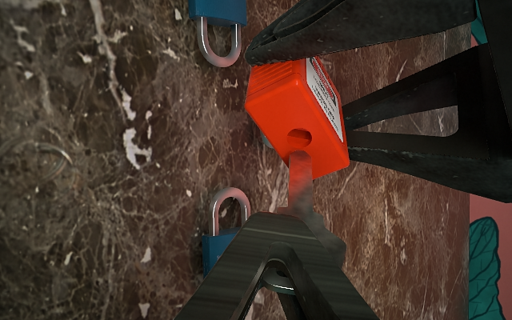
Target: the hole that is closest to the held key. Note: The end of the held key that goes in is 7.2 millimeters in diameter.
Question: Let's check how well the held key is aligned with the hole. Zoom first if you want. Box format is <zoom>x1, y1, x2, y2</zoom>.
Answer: <zoom>250, 100, 360, 210</zoom>
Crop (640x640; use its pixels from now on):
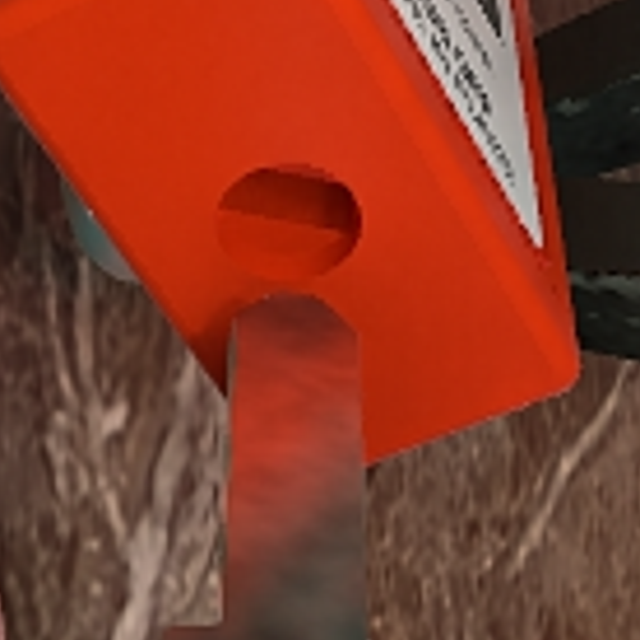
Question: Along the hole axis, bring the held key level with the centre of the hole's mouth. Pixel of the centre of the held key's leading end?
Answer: (295, 290)
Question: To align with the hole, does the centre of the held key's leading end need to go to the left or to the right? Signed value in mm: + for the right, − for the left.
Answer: 0
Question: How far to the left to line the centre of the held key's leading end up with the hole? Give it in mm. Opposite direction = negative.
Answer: 0
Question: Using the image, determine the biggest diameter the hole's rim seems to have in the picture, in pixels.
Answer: 148 px
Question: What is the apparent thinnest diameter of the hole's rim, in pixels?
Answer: 117 px
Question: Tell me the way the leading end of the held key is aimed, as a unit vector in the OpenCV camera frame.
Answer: [0.09, -0.58, 0.81]
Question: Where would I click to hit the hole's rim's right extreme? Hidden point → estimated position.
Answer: (362, 222)
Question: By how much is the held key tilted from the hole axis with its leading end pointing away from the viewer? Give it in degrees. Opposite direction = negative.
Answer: 5
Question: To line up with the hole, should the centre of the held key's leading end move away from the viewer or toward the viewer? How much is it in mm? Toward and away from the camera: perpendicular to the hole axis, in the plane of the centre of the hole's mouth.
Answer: Toward, 5 mm
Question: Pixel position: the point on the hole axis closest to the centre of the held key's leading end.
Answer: (288, 240)
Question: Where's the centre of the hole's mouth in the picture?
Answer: (287, 223)
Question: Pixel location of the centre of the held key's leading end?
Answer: (295, 307)
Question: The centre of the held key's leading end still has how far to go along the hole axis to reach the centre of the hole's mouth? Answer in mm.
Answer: 2 mm
